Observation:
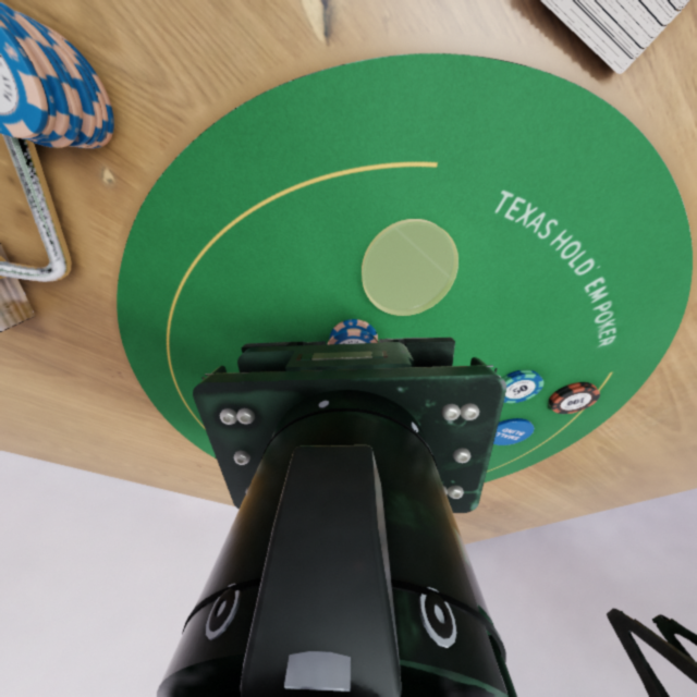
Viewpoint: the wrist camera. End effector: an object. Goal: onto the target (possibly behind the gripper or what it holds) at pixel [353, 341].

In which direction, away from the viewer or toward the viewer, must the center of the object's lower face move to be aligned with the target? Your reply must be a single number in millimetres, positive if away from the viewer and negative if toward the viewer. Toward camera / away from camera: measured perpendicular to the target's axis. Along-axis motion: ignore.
3.2

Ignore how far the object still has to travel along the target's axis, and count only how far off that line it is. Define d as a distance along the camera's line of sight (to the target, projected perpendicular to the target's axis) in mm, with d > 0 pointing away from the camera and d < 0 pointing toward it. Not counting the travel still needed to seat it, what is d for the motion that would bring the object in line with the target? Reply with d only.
3.2

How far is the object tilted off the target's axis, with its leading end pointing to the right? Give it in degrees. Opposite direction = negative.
0.1

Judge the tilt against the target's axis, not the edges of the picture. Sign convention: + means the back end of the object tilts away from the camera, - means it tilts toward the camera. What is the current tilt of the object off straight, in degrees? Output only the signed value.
+6.3

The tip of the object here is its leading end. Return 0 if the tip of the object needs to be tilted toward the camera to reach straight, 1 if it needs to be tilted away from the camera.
1
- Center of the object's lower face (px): (353, 348)
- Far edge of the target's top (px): (353, 360)
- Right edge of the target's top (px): (378, 341)
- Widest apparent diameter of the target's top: 49 px
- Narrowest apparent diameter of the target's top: 40 px
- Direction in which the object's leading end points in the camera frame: [0.01, -0.70, 0.72]
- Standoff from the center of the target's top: 13.2 mm
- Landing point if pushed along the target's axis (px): (353, 338)
